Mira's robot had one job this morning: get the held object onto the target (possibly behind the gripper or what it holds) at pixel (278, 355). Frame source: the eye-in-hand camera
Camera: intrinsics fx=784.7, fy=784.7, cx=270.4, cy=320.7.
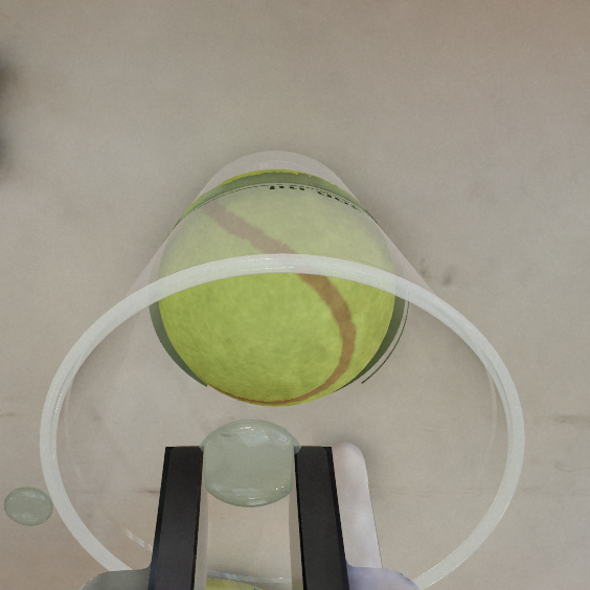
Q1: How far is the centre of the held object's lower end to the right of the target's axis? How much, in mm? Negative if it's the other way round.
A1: -6.3

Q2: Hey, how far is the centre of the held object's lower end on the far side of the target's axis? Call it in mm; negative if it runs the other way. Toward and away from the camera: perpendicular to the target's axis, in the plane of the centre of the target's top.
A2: -5.4

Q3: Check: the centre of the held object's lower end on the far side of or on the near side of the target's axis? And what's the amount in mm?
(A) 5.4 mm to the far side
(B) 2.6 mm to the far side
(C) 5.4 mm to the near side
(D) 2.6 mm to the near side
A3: C

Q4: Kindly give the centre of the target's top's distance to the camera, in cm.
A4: 18.9 cm

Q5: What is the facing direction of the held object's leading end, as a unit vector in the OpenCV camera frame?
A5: [-0.02, -0.56, 0.83]

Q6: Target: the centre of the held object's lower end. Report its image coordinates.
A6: (250, 453)

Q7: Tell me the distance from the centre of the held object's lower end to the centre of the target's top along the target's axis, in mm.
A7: 40.4

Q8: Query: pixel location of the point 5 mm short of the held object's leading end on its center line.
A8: (250, 471)

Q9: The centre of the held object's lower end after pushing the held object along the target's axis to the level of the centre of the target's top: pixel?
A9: (251, 337)

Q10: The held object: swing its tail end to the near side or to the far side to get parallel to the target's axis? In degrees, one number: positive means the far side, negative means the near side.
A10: -2
